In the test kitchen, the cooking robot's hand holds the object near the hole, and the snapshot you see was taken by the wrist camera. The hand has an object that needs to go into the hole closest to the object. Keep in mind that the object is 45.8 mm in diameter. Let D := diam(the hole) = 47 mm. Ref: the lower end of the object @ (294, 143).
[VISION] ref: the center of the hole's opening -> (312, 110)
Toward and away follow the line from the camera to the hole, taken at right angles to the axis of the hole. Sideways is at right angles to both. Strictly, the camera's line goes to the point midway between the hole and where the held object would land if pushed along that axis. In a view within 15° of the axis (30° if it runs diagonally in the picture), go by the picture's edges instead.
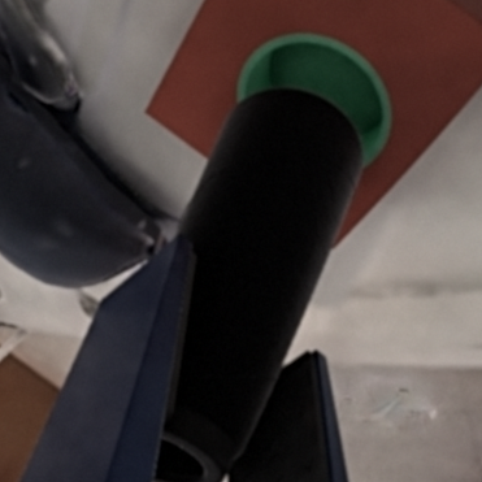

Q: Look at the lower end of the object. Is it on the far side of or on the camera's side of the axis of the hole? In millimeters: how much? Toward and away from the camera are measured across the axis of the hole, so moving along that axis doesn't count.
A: Far side, 7.7 mm

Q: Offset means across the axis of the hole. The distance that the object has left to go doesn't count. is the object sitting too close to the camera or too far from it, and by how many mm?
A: too far from the camera, 7.7 mm

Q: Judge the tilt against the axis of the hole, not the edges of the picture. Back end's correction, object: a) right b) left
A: b

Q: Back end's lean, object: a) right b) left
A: a
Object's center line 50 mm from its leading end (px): (249, 250)
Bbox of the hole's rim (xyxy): [244, 42, 382, 171]
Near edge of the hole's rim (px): (347, 55)
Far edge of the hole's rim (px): (280, 158)
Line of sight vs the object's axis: 37°
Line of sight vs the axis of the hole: 33°
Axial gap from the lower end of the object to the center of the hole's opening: 10.1 mm
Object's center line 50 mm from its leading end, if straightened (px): (230, 238)
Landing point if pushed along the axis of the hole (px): (304, 128)
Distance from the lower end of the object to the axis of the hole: 7.8 mm
